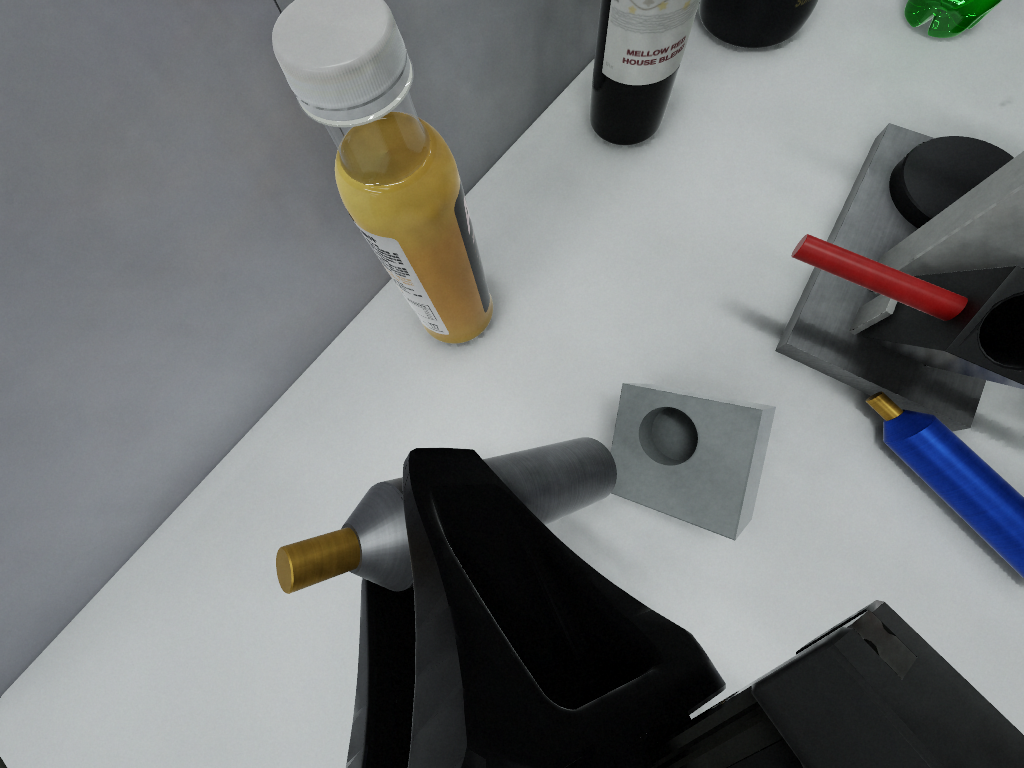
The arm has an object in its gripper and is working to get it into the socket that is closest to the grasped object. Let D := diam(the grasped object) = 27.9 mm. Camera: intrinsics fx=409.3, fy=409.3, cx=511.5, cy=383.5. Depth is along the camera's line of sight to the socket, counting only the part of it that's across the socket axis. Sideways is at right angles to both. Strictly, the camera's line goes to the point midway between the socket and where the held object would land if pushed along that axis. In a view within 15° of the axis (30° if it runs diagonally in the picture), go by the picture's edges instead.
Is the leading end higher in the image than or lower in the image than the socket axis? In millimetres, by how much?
4.6 mm lower

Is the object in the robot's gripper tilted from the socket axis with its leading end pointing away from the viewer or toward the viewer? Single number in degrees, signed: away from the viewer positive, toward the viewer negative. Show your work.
Leading end at (589, 468)
50 mm back along its center line: (513, 493)
If it were straight, that would be at (518, 490)
The difference has a component of 6.0 px away from the viewer
At about 2.15 px/mm, that's 6.0 / 2.15 = 2.8 mm
Its tail end leans asin(2.8 / 50) = 3° that way, so its leading end points toward the viewer
Answer: -3

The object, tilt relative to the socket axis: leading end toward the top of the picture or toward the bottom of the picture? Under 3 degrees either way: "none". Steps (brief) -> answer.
Leading end at (589, 468)
50 mm back along its center line: (513, 493)
If it were straight, that would be at (518, 490)
The difference has a component of 2.4 px toward the bottom of the picture
At about 2.96 px/mm, that's 2.4 / 2.96 = 0.8 mm
Its tail end leans asin(0.8 / 50) = 1° that way, so its leading end points toward the top of the picture
Answer: none

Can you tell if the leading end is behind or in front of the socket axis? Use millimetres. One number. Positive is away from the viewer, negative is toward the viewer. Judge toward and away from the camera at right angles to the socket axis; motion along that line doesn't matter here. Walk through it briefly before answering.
Leading end at (589, 468), socket at (666, 436)
Gap along the axis ≈ 43.4 mm
Pushed straight in, it lands at (630, 455)
Its miss has a component of 40.6 px away from the viewer
Scale that way ≈ 1.88 px/mm
Offset = 40.6 / 1.88 = 21.6 mm
Answer: +21.6
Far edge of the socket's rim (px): (640, 443)
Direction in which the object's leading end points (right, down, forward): [0.68, -0.03, 0.74]
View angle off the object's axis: 34 degrees
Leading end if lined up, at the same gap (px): (629, 445)
